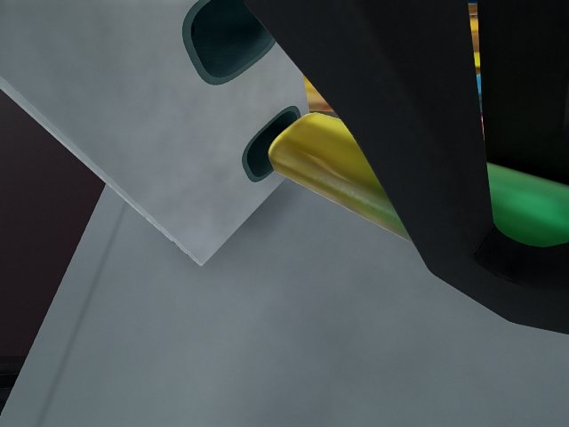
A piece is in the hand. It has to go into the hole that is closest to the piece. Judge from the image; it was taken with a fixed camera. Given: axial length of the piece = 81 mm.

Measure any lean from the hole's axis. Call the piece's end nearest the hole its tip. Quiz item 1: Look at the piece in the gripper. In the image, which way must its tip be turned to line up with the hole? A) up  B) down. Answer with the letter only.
B
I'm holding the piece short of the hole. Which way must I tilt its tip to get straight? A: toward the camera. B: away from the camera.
A
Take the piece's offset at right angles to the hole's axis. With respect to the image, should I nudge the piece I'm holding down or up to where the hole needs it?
down
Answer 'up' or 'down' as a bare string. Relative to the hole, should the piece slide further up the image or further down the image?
down
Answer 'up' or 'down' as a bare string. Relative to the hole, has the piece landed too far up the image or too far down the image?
up
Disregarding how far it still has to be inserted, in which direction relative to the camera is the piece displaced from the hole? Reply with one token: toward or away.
toward
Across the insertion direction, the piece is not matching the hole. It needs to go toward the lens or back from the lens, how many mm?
Back from the lens, 3 mm.
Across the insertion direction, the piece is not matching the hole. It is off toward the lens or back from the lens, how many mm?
Toward the lens, 3 mm.
